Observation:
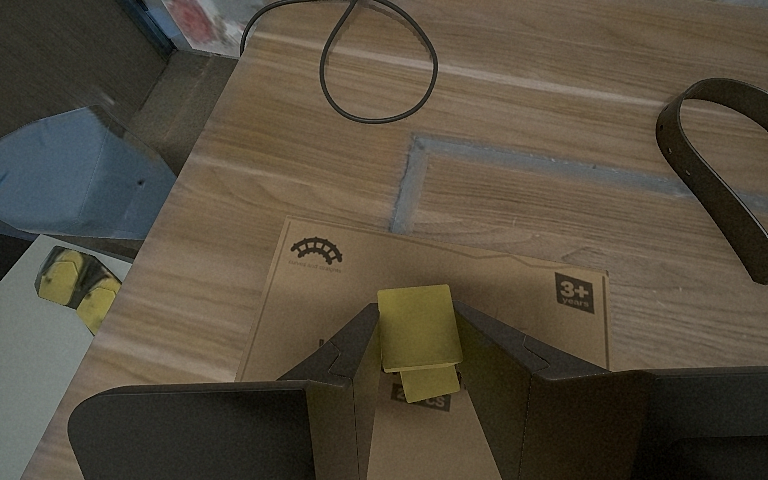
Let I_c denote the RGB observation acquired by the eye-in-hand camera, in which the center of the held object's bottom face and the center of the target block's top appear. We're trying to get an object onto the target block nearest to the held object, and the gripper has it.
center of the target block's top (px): (427, 367)
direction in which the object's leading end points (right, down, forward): [0.02, 0.47, 0.88]
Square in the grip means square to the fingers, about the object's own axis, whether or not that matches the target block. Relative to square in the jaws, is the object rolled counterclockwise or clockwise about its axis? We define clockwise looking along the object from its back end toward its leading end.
counterclockwise
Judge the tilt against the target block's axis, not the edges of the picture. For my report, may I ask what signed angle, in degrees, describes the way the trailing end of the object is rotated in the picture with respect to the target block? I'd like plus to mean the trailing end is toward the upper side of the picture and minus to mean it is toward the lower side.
+10°
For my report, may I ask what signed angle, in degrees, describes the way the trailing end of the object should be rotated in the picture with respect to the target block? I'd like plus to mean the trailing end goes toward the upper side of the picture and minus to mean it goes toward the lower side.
-10°
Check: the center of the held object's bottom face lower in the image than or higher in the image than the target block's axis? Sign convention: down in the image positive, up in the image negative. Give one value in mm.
-14.7
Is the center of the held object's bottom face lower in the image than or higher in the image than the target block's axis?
higher
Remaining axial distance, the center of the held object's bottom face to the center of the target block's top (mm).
Unclear when looking along the axis: about 18 to 34 mm. A look from the side would help.
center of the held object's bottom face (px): (412, 335)
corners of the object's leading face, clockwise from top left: (379, 307), (437, 302), (449, 366), (384, 372)
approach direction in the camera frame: [0.01, 0.30, 0.95]
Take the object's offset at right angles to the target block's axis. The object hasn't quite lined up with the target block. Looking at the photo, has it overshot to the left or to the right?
It has overshot to the left.
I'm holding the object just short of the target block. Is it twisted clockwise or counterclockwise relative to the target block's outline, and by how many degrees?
Clockwise, 7 degrees.
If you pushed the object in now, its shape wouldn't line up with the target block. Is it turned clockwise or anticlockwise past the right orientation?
It's turned clockwise past it.
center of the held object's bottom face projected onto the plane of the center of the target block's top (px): (408, 334)
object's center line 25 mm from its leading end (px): (418, 323)
